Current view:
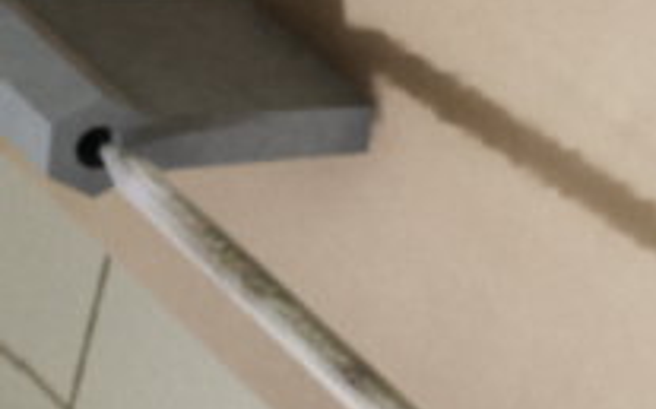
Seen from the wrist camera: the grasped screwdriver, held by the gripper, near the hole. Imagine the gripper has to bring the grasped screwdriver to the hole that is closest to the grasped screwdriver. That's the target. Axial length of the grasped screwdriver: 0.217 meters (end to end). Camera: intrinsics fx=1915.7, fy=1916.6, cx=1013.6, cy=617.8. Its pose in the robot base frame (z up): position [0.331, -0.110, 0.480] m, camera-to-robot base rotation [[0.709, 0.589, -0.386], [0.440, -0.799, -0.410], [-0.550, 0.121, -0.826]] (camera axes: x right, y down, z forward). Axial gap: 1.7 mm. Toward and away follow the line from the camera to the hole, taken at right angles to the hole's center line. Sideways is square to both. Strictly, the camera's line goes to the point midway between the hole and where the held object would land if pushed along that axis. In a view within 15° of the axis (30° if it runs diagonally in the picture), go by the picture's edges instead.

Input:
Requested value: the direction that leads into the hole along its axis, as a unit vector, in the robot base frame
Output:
[-1.00, 0.00, 0.00]

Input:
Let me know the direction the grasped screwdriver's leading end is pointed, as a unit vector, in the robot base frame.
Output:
[-0.99, -0.07, -0.09]

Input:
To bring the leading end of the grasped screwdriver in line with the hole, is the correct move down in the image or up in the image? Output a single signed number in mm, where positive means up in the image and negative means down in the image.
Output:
-0.5

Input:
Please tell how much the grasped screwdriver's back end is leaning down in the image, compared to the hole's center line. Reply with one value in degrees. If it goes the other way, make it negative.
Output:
0

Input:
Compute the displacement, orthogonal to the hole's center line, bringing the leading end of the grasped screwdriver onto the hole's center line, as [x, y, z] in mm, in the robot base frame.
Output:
[0.0, -0.6, 0.1]

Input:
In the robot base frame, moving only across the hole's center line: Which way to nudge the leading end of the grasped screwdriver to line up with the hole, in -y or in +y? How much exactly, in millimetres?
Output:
0.6 mm -y

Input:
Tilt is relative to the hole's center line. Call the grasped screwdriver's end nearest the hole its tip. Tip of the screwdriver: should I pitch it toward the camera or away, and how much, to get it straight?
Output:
Toward, 6°

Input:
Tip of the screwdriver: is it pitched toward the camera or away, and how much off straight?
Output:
Away, 6°

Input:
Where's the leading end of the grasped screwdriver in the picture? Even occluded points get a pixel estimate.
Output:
(107, 150)

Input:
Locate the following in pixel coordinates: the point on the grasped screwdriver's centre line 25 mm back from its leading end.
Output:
(198, 235)

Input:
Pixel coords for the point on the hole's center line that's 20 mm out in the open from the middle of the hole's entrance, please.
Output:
(180, 225)

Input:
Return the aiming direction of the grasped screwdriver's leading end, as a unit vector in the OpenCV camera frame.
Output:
[-0.69, -0.54, 0.48]

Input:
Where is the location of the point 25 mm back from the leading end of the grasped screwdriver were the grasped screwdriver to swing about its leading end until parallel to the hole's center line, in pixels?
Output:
(211, 248)

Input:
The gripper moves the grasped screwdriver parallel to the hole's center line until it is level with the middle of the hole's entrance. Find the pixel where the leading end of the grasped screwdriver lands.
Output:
(100, 144)
